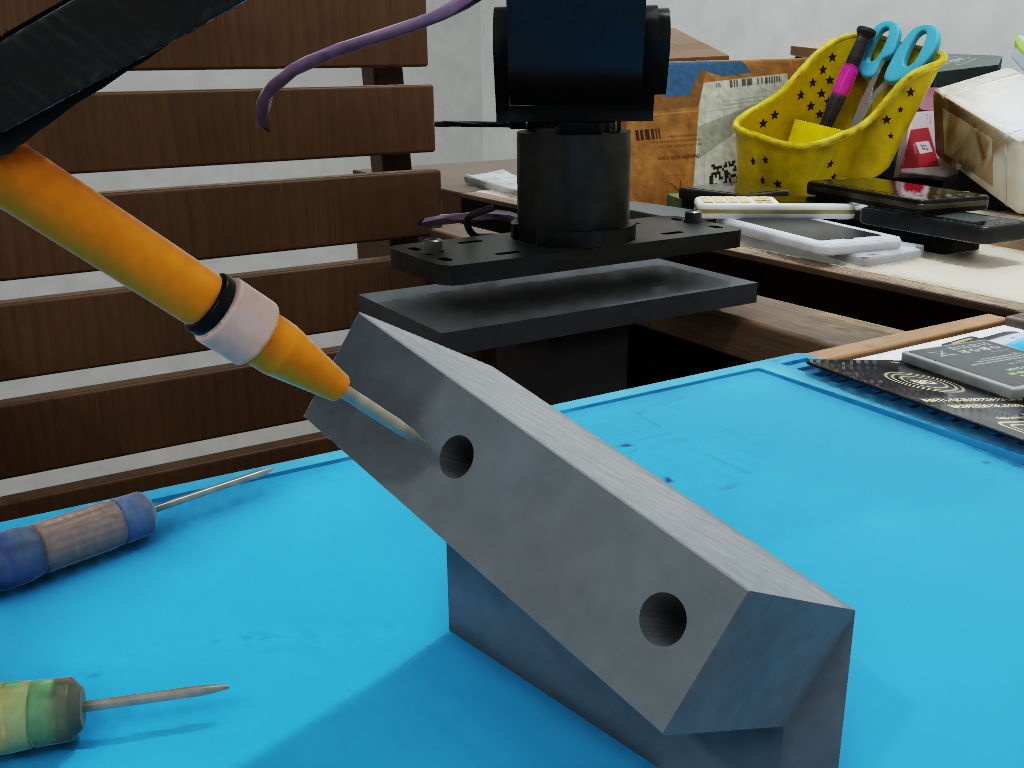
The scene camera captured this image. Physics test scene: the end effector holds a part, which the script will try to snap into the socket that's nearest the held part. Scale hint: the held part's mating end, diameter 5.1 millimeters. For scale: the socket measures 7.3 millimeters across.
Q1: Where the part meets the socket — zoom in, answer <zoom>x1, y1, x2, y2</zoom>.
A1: <zoom>300, 260, 550, 510</zoom>
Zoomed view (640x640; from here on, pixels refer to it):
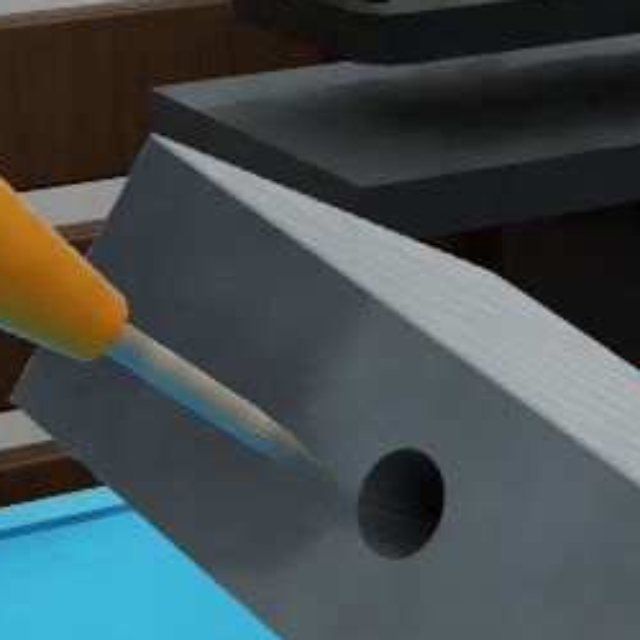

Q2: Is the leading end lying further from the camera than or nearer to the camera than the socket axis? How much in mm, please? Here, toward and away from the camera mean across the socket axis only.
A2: Further, 1.6 mm

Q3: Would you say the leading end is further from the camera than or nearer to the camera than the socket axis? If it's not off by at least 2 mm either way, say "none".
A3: none

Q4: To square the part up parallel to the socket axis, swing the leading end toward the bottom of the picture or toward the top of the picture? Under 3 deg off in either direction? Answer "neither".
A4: Up

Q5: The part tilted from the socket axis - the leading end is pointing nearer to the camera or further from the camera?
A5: Nearer

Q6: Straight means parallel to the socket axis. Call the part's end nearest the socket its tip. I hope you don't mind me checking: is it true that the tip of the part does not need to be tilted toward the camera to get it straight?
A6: Yes
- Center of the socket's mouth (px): (400,503)
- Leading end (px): (317,468)
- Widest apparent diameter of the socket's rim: 113 px
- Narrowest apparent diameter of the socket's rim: 85 px
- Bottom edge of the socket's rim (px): (384,558)
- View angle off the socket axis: 41 deg
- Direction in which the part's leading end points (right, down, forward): [0.65, 0.49, 0.58]
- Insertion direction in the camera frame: [0.59, 0.23, 0.77]
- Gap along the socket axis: 6.8 mm
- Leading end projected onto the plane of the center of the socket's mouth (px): (385,488)
